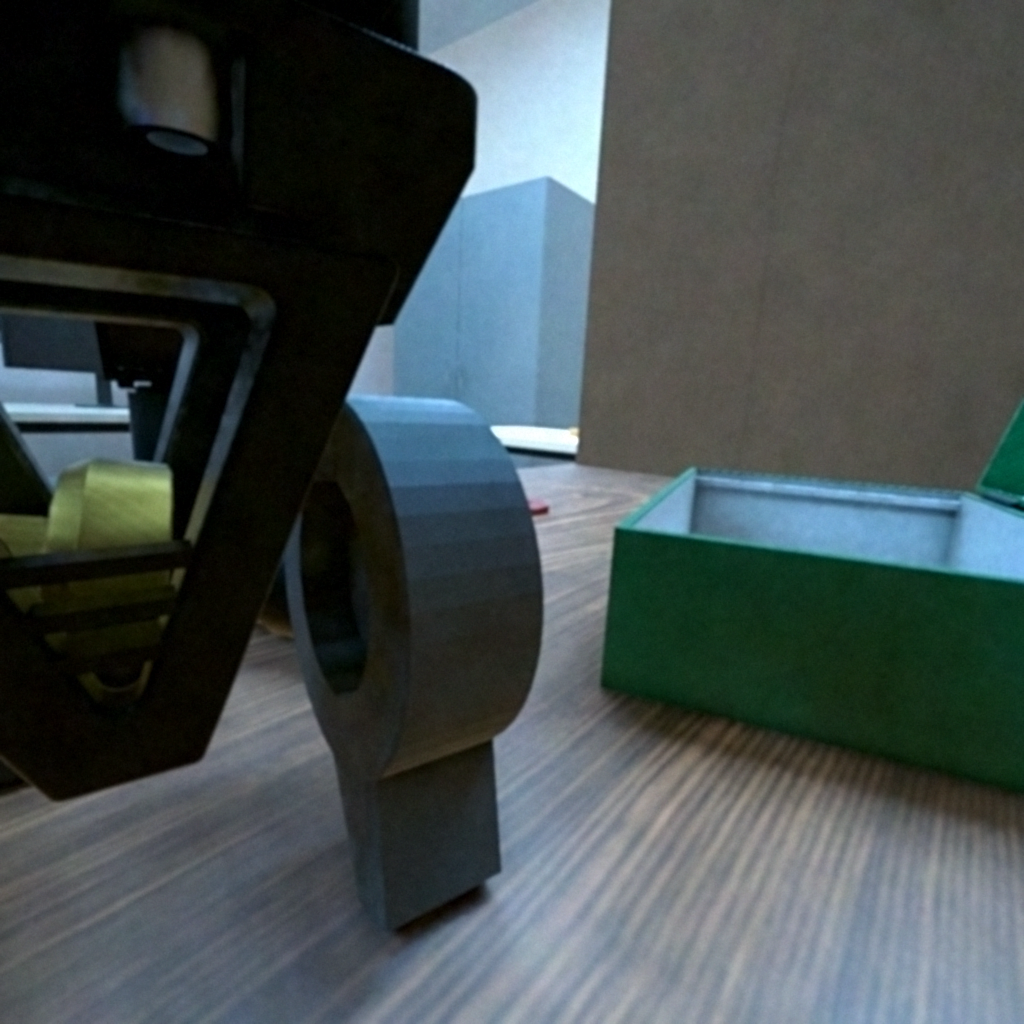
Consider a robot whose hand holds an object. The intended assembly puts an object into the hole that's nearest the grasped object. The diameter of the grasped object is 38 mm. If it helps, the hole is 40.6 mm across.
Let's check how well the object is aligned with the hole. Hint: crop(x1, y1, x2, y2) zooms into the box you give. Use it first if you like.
crop(0, 310, 520, 830)
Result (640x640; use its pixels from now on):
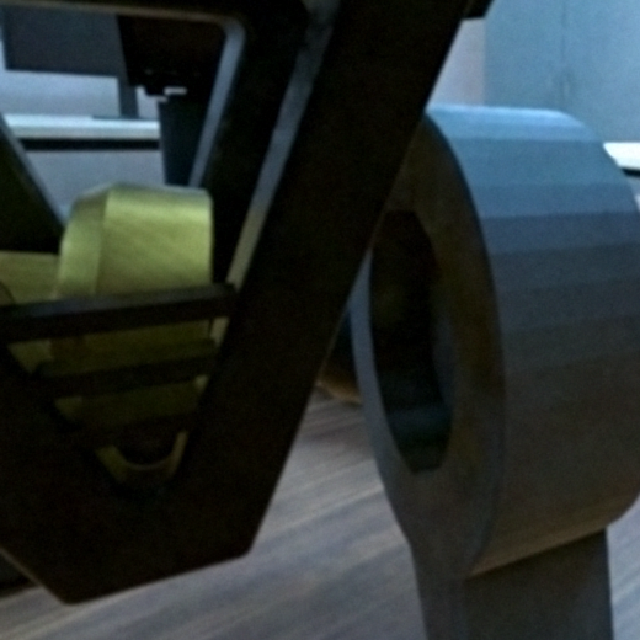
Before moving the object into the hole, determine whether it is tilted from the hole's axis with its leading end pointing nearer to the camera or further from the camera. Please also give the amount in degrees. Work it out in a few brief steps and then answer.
Leading end at (191, 353)
10 mm back along its center line: (83, 353)
If it were straight, that would be at (83, 367)
The difference has a component of 0.3 px nearer to the camera
At about 0.89 px/mm, that's 0.3 / 0.89 = 0.3 mm
Its rear end leans asin(0.3 / 10) = 2° that way, so its leading end points further from the camera
Answer: 2° further
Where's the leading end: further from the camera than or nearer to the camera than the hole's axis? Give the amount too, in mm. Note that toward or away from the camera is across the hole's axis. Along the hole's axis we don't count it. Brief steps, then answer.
Leading end at (191, 353), hole at (404, 338)
Gap along the axis ≈ 26.8 mm
Pushed straight in, it lands at (416, 323)
Its miss has a component of 13.8 px nearer to the camera
Scale that way ≈ 2.05 px/mm
Offset = 13.8 / 2.05 = 6.7 mm
Answer: 6.7 mm nearer
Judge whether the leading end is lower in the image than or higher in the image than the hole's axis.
higher
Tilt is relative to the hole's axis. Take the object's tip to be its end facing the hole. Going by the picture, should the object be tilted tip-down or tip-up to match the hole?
tip-up
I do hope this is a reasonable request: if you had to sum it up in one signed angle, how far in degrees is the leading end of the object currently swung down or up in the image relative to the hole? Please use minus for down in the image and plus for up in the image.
-8°
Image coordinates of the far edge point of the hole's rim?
(370, 341)
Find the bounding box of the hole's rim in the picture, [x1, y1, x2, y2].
[368, 201, 454, 479]
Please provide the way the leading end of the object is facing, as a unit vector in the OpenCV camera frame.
[0.81, 0.08, 0.58]
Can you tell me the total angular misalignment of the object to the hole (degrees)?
9
